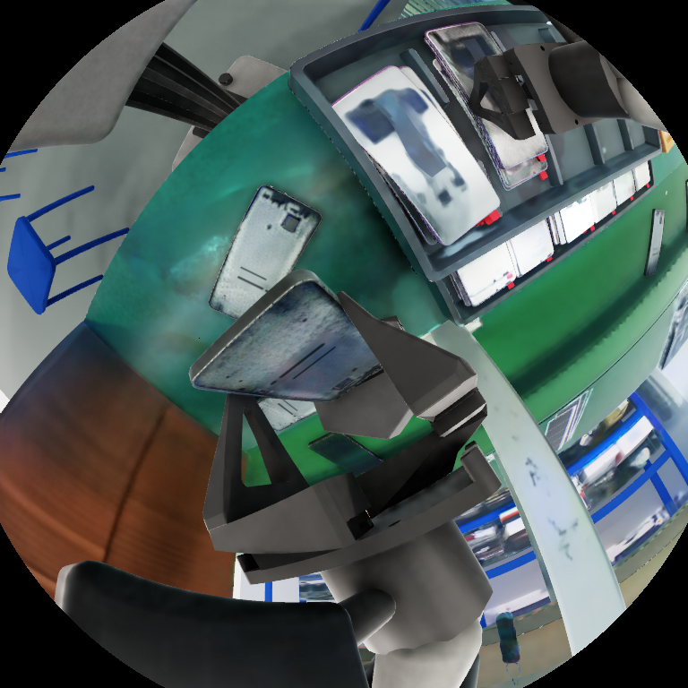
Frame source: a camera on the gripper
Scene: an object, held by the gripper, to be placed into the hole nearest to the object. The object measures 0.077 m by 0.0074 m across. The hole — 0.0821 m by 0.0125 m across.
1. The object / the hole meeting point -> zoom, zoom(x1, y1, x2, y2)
zoom(110, 180, 440, 510)
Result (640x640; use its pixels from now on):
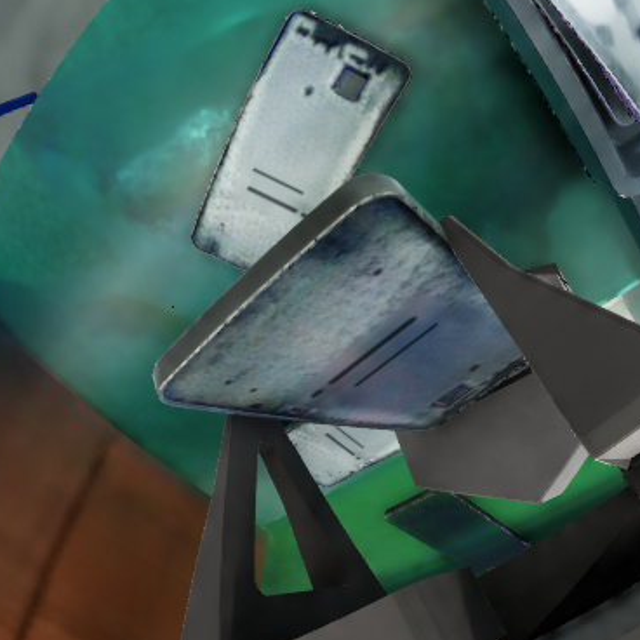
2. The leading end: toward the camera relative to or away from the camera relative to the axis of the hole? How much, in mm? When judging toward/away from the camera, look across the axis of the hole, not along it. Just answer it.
1.8 mm toward
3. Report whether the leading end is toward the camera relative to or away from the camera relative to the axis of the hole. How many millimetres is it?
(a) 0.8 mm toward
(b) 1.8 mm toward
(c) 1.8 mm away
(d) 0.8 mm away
b
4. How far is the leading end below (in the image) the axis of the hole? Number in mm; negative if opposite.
0.0
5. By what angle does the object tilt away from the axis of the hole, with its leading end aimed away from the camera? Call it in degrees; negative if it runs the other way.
1
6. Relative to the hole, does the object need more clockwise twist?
Yes.
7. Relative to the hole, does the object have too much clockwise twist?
No.
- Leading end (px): (486, 384)
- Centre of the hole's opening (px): (485, 383)
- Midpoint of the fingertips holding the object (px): (340, 321)
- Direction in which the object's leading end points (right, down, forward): [0.37, 0.23, 0.90]
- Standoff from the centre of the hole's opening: 2.4 mm
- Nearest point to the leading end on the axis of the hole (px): (483, 382)
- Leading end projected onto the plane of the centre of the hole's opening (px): (488, 384)
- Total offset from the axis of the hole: 1.8 mm
